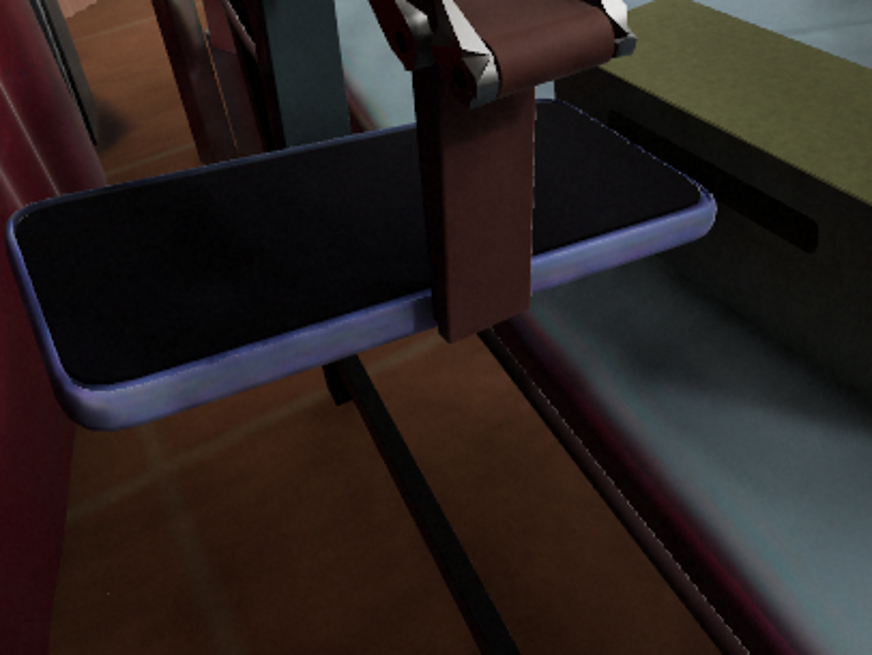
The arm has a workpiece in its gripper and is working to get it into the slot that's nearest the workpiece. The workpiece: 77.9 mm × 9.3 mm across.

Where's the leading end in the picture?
[633, 154]
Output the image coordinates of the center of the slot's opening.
[701, 174]
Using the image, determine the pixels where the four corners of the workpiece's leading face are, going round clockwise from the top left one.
[565, 98], [719, 192], [713, 220], [562, 122]
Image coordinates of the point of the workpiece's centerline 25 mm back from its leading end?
[564, 172]
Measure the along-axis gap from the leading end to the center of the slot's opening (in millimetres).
10
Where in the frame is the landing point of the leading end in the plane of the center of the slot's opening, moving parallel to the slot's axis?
[658, 142]
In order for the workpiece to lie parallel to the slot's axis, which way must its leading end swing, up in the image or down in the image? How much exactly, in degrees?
8 deg up
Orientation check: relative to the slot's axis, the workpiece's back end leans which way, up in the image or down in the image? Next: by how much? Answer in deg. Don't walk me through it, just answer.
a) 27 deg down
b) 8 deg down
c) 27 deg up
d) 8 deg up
d
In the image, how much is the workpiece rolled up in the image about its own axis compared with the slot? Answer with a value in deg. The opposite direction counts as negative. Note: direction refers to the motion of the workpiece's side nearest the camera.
-1
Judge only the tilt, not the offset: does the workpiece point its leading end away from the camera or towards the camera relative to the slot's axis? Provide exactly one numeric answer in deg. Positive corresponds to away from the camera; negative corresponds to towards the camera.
+6
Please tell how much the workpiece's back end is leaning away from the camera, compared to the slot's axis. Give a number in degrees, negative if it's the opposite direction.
-6
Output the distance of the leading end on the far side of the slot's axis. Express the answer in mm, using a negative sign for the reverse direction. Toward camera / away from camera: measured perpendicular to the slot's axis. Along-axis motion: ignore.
+11
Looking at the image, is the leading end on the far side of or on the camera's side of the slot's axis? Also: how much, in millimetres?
11 mm to the far side
